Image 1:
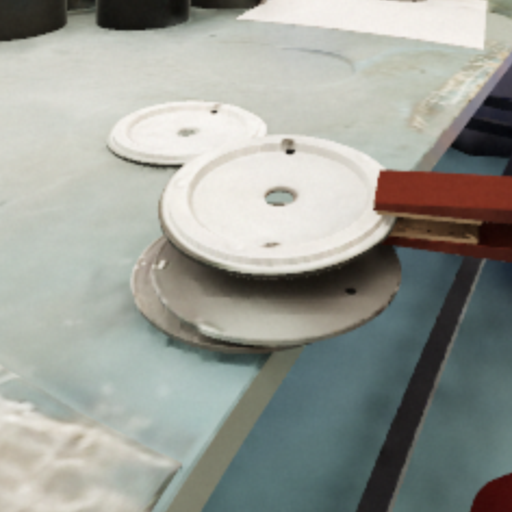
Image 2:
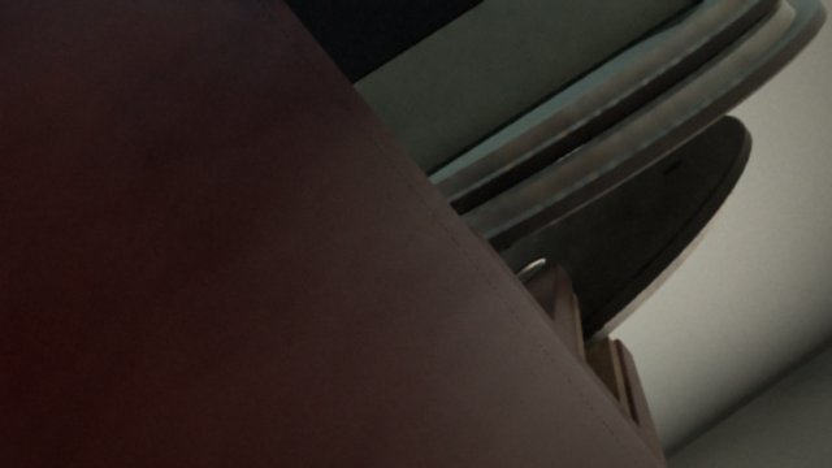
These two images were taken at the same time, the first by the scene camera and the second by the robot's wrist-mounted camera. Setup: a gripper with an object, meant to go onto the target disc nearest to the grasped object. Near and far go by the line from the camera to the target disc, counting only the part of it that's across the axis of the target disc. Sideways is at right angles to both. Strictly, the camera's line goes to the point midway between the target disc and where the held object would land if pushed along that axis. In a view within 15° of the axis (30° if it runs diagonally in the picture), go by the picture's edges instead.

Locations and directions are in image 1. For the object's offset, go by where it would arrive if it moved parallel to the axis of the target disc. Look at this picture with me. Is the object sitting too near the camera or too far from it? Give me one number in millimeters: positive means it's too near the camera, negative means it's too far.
-18.9 mm
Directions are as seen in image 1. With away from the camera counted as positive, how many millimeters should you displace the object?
-18.9 mm
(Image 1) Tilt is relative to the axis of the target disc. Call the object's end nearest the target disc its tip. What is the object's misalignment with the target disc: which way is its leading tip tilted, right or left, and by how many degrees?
Right, 2 degrees
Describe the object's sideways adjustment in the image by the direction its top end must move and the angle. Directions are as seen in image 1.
Right, 2°
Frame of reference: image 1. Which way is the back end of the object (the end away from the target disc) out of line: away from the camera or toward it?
Toward it
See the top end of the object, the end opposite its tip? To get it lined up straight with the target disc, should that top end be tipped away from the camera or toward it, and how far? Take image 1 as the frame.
Away from the camera, 7 degrees.
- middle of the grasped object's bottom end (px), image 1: (279,200)
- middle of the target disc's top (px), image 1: (276,259)
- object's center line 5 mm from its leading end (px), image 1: (279,189)
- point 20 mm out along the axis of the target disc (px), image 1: (276,211)
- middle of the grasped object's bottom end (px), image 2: (520,276)
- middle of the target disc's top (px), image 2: (568,157)
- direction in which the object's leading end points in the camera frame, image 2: [-0.63, -0.77, -0.12]
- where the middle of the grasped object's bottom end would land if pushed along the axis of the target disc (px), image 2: (478,208)
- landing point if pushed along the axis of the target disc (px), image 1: (278,234)
